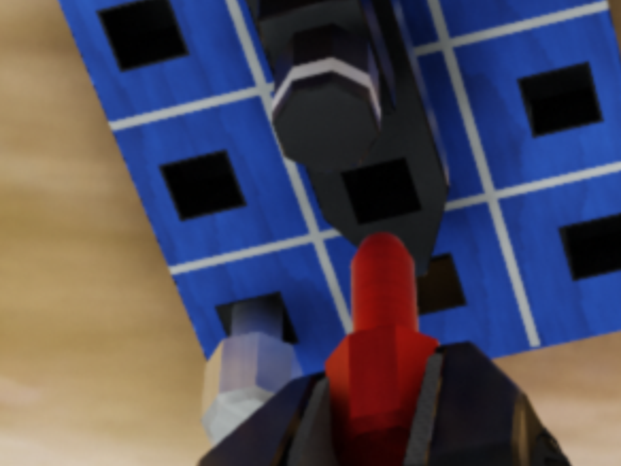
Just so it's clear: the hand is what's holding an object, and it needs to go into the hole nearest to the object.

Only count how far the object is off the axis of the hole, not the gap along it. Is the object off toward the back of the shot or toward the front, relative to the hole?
Toward the front

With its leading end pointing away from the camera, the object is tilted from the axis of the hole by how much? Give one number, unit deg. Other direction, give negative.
-9

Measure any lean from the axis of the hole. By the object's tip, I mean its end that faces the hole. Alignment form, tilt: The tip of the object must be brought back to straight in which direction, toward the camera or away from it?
The tip must be brought back 9° away from the camera.

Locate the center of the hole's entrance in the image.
[381, 191]

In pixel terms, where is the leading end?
[381, 245]

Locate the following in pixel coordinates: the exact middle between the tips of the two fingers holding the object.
[387, 376]

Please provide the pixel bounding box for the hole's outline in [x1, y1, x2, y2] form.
[339, 156, 422, 225]

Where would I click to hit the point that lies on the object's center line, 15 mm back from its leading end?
[386, 358]

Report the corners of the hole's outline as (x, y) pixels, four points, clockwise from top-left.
[339, 172], [405, 156], [422, 210], [358, 225]

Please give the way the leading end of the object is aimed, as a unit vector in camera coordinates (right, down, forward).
[-0.01, -0.63, 0.78]

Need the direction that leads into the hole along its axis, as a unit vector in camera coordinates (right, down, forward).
[0.00, -0.49, 0.87]

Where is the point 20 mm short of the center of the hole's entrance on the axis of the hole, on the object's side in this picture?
[385, 300]

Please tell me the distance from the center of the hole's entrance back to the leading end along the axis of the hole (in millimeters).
21.2 mm

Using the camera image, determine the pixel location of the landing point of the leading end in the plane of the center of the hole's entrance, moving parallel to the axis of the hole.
[377, 132]

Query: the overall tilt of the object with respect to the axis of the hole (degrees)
9°
